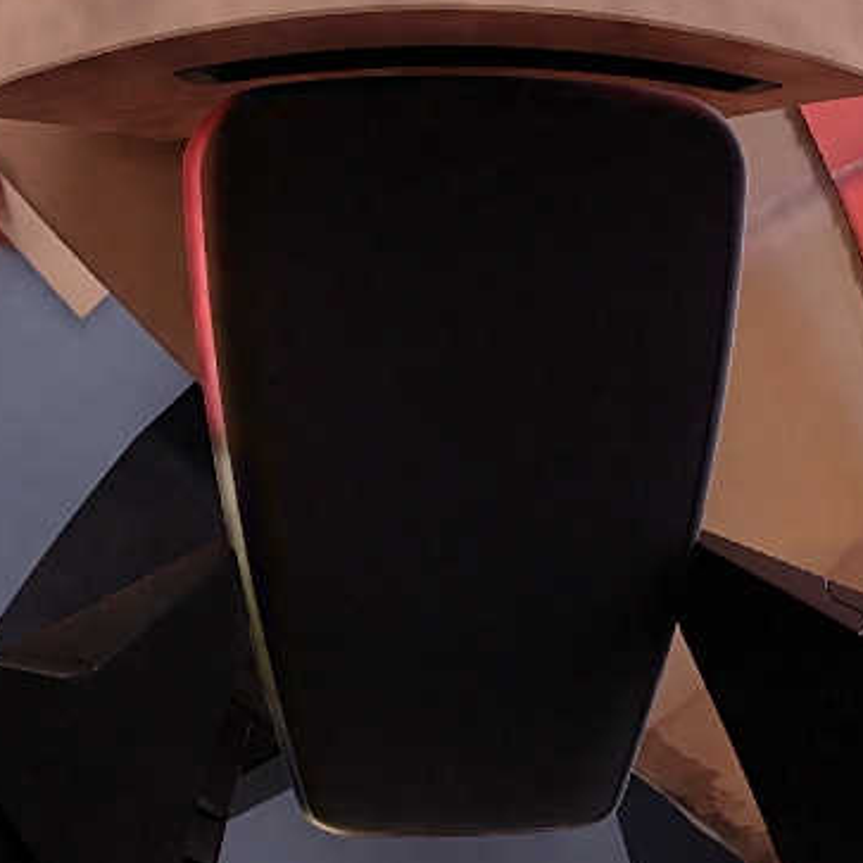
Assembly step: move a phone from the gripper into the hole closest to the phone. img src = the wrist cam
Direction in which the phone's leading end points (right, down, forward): [-0.01, -0.91, -0.42]
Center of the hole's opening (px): (489, 57)

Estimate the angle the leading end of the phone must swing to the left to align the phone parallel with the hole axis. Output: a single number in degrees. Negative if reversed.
0.3
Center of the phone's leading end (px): (469, 77)
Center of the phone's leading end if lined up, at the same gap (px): (489, 82)
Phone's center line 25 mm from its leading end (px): (470, 252)
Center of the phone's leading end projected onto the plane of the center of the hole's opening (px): (469, 51)
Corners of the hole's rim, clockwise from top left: (194, 68), (767, 81), (729, 91), (222, 83)

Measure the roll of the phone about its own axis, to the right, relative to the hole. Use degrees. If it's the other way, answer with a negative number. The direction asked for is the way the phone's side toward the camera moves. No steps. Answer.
-0.6
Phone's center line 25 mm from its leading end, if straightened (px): (471, 252)

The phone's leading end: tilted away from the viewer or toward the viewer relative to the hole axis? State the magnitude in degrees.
0.6° toward
